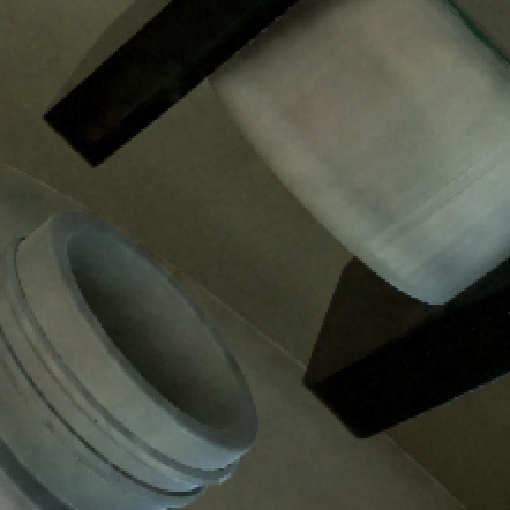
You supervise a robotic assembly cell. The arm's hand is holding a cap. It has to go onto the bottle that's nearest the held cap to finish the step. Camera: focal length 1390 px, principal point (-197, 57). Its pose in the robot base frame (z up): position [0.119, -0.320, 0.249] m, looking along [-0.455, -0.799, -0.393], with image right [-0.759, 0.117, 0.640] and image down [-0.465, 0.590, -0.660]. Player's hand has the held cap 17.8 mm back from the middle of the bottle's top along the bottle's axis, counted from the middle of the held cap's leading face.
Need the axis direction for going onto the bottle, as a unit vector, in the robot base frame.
[0.00, 0.00, -1.00]

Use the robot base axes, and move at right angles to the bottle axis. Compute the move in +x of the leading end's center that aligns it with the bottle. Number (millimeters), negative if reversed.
4

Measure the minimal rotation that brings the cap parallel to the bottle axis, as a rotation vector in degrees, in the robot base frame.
[-1, 0, 0]

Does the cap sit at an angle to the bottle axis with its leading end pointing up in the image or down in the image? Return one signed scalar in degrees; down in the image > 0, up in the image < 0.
0

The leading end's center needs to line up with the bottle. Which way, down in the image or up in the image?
Down

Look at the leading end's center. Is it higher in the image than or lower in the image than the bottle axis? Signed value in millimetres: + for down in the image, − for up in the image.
-2

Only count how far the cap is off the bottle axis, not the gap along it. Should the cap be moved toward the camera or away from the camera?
toward the camera

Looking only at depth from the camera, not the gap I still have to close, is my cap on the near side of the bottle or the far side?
It's on the far side.

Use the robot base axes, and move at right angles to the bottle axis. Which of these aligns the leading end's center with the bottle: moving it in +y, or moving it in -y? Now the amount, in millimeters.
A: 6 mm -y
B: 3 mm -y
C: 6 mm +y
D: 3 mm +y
C
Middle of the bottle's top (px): (156, 323)
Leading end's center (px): (315, 169)
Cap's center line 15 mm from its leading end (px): (458, 54)
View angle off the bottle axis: 70 degrees
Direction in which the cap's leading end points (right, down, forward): [-0.64, 0.66, 0.38]
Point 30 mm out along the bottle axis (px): (439, 99)
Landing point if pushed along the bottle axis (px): (162, 292)
